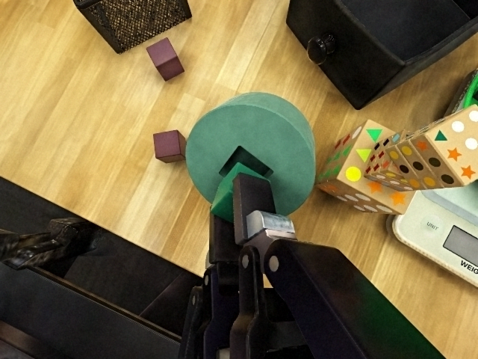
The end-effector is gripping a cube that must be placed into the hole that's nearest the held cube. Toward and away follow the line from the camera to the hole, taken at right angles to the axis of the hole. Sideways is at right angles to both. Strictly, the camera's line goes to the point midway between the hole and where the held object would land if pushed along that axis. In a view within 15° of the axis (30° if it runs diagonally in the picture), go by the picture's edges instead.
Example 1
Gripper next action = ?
Tilt the cube's back end 10° left and 7° closer to the camera, pivoting on its leading end. Move the cube 2.8 mm left and 1.9 mm closer to the camera. Then slide it straight in.

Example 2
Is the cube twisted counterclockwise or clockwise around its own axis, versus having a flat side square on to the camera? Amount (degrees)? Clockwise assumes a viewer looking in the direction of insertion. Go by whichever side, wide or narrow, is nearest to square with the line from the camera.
clockwise, 24°
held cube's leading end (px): [244, 182]
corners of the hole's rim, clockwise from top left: [239, 144], [274, 171], [249, 196], [218, 173]
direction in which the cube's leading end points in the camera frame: [0.17, -0.68, 0.71]
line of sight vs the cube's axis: 45°
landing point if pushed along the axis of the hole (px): [247, 176]
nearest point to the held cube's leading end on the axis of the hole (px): [241, 178]
